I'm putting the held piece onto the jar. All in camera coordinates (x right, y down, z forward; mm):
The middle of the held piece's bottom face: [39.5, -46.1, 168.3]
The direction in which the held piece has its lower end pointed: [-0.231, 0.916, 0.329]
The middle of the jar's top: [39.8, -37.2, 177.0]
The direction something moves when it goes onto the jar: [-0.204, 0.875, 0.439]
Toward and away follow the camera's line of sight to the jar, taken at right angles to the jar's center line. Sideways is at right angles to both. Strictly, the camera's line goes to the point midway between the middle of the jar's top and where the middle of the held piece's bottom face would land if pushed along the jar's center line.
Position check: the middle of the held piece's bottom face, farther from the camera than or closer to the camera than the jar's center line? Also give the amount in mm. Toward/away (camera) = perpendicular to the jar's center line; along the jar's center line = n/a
Closer, 4.3 mm
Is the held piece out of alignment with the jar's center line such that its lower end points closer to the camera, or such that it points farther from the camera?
Closer
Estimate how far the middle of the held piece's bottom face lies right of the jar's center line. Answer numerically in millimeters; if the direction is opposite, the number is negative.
-1.6
